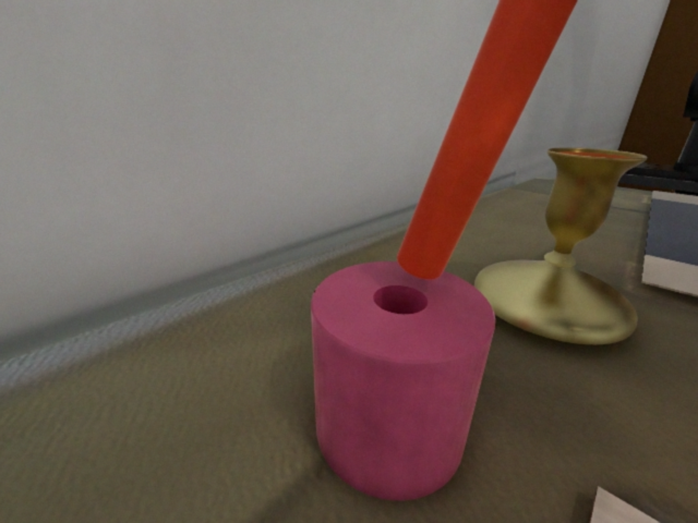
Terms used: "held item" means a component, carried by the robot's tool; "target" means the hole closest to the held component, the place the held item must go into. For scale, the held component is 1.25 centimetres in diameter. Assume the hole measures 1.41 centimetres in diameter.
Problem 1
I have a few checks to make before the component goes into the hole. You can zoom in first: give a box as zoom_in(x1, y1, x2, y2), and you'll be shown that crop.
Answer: zoom_in(310, 80, 610, 380)
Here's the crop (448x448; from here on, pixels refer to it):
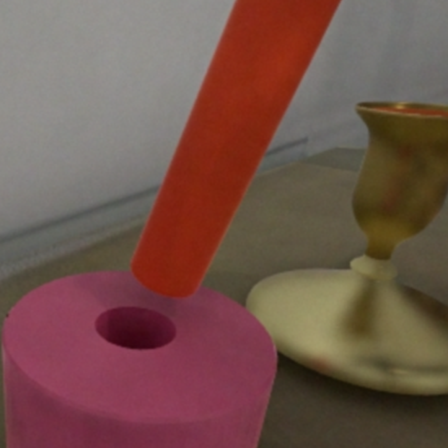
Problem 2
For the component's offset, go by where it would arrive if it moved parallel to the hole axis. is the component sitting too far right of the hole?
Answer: yes
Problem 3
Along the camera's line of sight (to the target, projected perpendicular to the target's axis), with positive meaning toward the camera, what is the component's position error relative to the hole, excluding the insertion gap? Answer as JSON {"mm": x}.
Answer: {"mm": -5.9}
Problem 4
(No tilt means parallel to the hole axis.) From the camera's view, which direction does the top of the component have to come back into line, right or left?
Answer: Left
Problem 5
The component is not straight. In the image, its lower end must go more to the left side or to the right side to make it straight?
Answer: right
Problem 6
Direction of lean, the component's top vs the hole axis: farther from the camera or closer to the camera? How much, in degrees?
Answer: Closer, 4.2°
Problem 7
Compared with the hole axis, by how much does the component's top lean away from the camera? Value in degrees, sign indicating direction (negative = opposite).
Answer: -4.2
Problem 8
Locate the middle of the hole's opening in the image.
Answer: (135, 326)
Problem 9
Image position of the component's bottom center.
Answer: (161, 278)
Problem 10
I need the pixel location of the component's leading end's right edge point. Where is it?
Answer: (195, 290)
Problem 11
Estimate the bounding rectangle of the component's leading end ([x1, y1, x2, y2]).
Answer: [128, 259, 195, 300]
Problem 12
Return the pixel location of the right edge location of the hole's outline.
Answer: (176, 331)
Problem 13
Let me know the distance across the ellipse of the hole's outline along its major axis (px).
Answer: 82 px
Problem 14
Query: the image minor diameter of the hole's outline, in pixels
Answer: 42 px
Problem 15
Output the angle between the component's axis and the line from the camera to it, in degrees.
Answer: 61.6°
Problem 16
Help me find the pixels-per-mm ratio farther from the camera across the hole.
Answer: 3.0
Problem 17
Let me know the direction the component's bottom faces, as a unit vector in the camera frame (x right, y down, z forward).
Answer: [-0.25, 0.81, 0.53]
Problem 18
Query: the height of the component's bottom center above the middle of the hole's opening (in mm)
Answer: 6.9 mm
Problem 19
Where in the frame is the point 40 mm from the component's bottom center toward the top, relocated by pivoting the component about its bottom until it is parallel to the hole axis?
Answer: (191, 28)
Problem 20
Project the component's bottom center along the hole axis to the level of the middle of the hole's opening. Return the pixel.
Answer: (158, 312)
